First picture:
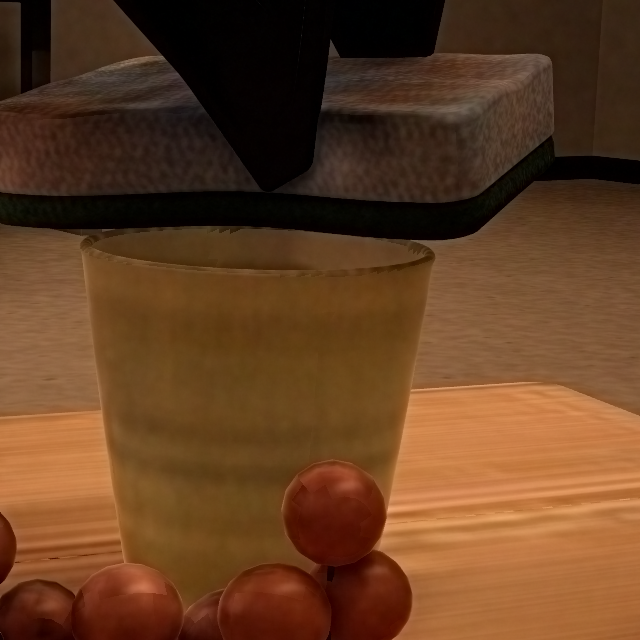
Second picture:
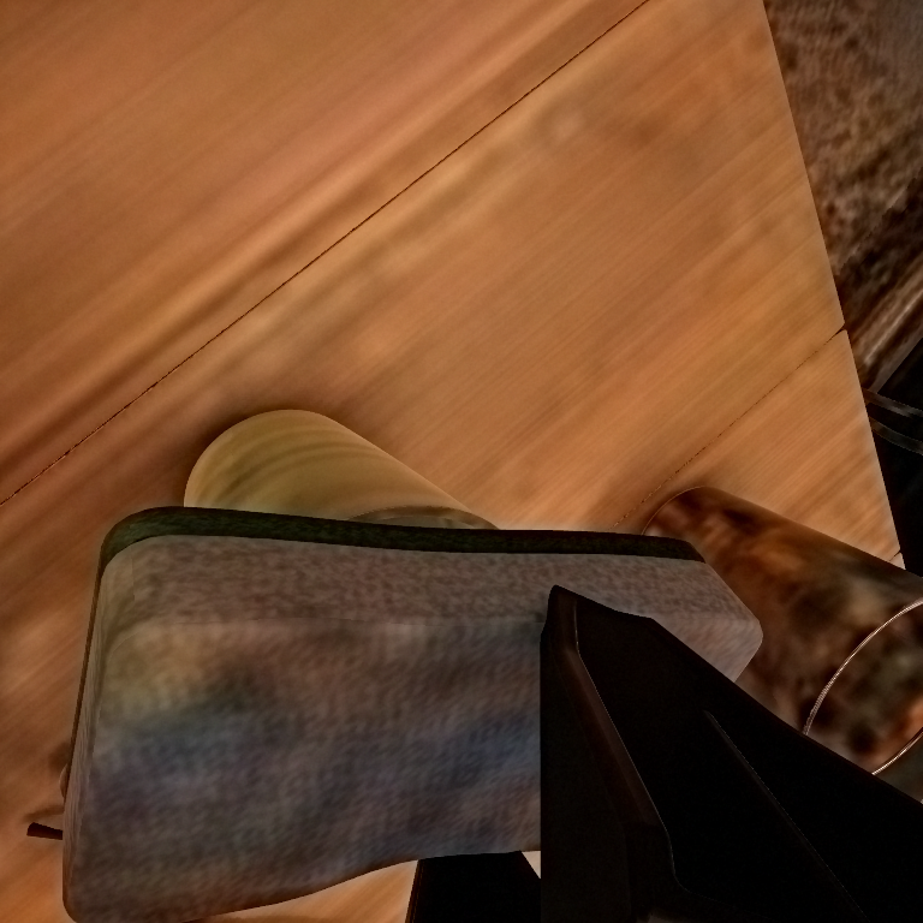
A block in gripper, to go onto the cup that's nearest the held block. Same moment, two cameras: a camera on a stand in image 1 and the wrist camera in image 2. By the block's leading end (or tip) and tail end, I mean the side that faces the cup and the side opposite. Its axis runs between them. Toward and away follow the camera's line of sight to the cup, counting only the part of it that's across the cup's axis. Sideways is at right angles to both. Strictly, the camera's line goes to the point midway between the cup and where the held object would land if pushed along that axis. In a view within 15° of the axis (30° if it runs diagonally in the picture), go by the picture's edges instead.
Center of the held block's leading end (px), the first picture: (274, 193)
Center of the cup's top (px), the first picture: (258, 244)
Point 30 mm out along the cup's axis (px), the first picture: (262, 105)
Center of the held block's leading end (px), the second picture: (406, 661)
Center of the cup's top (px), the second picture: (381, 670)
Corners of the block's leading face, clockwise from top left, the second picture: (110, 496), (707, 531), (573, 754), (61, 809)
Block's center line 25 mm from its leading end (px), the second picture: (449, 771)
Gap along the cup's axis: 10.2 mm
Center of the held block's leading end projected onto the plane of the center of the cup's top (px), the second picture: (386, 630)
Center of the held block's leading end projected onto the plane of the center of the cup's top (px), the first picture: (273, 239)
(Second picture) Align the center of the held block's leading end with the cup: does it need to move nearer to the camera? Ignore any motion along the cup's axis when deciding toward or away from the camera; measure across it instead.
No
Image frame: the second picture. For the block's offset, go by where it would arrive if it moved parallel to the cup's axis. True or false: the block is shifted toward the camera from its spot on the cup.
True
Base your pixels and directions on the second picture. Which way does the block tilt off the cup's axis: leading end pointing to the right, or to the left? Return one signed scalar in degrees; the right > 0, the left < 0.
+8
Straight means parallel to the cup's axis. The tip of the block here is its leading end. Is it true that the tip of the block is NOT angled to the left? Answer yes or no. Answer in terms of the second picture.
yes
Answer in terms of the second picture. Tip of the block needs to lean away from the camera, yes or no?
Yes
